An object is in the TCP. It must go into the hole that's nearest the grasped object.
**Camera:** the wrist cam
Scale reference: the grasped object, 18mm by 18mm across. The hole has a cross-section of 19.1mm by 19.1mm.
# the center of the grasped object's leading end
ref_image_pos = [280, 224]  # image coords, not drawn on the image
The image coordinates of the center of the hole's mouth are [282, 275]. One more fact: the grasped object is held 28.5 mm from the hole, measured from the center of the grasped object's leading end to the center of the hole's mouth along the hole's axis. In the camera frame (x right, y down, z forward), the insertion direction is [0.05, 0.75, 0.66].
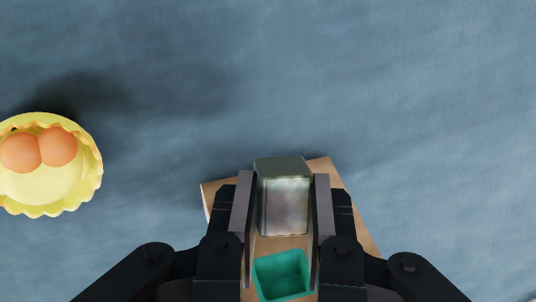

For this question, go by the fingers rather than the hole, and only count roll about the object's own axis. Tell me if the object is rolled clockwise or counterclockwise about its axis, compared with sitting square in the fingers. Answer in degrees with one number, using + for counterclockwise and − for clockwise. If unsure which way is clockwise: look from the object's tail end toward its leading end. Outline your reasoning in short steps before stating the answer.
Across its leading end, its midline runs from [255, 226] to [305, 223]
Square in the fingers, that would run from [255, 224] to [306, 225]
So it's rolled about 12° counterclockwise
=> 12

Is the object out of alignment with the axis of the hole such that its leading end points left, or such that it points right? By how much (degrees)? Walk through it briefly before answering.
Leading end at [280, 224]
20 mm back along its center line: [282, 173]
If it were straight, that would be at [278, 184]
The difference has a component of 4.5 px right
At about 2.95 px/mm, that's 4.5 / 2.95 = 1.5 mm
Its tail end leans asin(1.5 / 20) = 4° that way, so its leading end points left
=> Left, 4°

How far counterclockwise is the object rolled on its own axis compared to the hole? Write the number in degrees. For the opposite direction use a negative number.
-5

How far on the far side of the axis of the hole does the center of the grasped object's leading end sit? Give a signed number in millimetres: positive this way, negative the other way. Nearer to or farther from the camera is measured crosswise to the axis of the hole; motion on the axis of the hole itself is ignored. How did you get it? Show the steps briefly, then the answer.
Leading end at [280, 224], hole at [282, 275]
Gap along the axis ≈ 28.5 mm
Pushed straight in, it lands at [283, 274]
Its miss has a component of 0.9 px away from the camera
Scale that way ≈ 2.11 px/mm
Offset = 0.9 / 2.11 = 0.4 mm
=> 0.4

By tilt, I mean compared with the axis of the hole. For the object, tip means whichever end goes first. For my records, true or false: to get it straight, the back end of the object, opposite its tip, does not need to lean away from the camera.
True
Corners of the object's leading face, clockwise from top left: [252, 214], [300, 212], [311, 235], [259, 239]
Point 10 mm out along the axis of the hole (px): [281, 259]
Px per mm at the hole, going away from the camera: 2.1
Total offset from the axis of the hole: 0.5 mm
